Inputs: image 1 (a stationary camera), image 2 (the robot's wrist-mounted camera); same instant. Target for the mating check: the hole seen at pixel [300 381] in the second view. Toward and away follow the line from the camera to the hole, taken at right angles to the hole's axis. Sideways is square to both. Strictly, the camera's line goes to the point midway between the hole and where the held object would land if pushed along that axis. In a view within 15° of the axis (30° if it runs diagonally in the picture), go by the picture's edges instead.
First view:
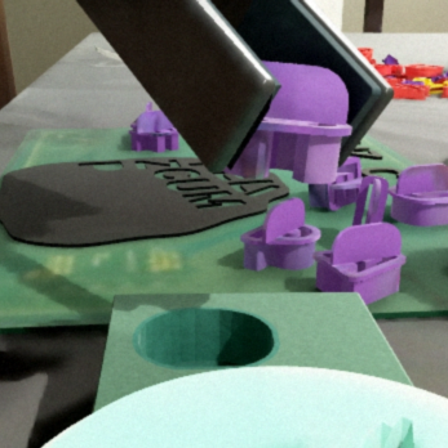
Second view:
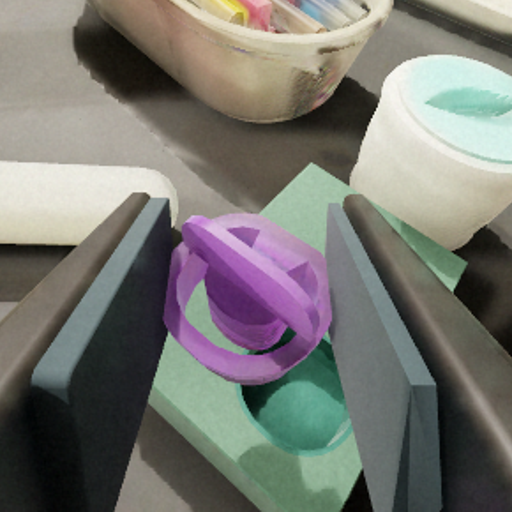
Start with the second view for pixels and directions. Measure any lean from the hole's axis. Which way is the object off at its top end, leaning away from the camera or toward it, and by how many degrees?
Toward the camera, 4°
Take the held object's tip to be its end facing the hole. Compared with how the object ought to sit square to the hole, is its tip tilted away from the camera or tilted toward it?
Away from the camera
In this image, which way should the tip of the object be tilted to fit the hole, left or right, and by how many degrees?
Left, 6 degrees
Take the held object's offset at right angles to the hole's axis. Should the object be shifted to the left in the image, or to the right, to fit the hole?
It should be shifted to the right.
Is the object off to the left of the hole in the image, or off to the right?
It's off to the left.
